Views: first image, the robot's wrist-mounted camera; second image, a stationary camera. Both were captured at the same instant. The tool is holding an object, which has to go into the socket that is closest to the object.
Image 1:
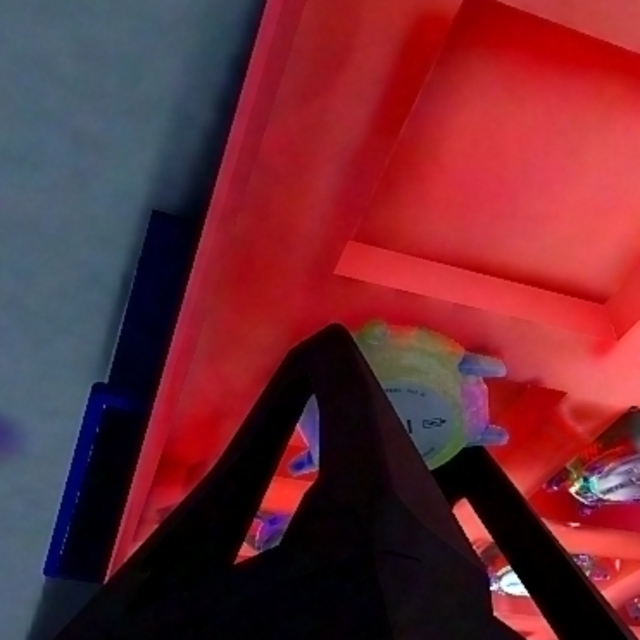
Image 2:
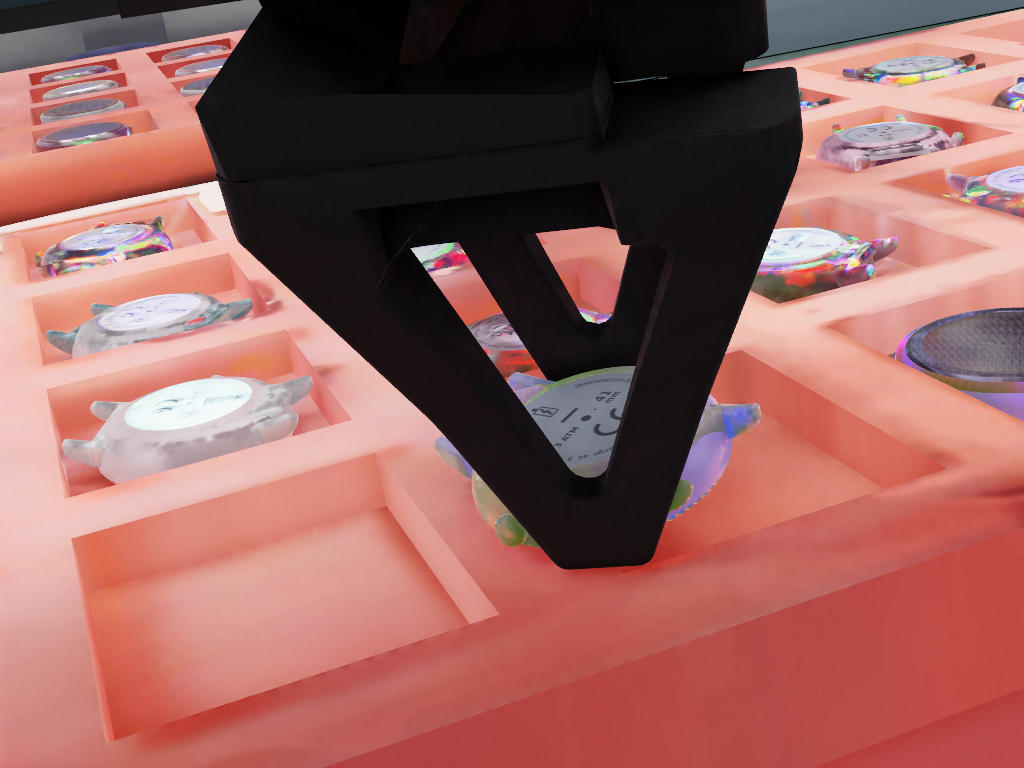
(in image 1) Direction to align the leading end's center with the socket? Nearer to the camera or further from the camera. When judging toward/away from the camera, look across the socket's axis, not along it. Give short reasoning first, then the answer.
Image 1: leading end at (387, 394), socket at (392, 434)
Image 2: leading end at (604, 474), socket at (690, 444)
Let g be the gap along the axis, d the offset away from image 1's camera, and s the offset to the right in image 1
s ≈ -0.3 mm
In image 1 it looks -9.1 mm out along the axis: 0.83 g + 0.55 d = -9.1
In image 2 it looks -14.3 mm across the axis (right is positive): 0.62 d - 0.79 s = -14.3
Solving: g = 4.6 mm, d = -23.4 mm
Answer: Further
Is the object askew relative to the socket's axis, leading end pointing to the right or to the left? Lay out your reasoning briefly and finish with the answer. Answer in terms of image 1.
Leading end at (387, 394)
10 mm back along its center line: (391, 425)
If it were straight, that would be at (390, 430)
The difference has a component of 1.5 px to the right
At about 4.58 px/mm, that's 1.5 / 4.58 = 0.3 mm
Its tail end leans asin(0.3 / 10) = 2° that way, so its leading end points to the left
Answer: Left
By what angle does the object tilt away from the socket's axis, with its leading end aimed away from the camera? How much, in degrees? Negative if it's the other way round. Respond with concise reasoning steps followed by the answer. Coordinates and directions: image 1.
Leading end at (387, 394)
10 mm back along its center line: (391, 425)
If it were straight, that would be at (390, 430)
The difference has a component of 4.5 px nearer to the camera
At about 2.57 px/mm, that's 4.5 / 2.57 = 1.8 mm
Its tail end leans asin(1.8 / 10) = 10° that way, so its leading end points further from the camera
Answer: 10
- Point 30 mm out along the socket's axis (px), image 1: (404, 541)
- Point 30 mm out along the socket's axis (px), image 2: (674, 283)
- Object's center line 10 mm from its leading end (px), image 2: (589, 423)
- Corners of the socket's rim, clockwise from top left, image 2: (471, 424), (741, 349), (952, 468), (620, 575)
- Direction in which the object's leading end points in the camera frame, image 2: [0.28, 0.85, 0.45]
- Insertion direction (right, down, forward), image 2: [0.14, 0.92, 0.37]
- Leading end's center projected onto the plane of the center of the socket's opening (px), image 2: (608, 500)
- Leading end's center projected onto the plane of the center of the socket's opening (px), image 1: (385, 378)
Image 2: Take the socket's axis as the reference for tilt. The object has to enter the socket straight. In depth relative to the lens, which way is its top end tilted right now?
Toward the lens
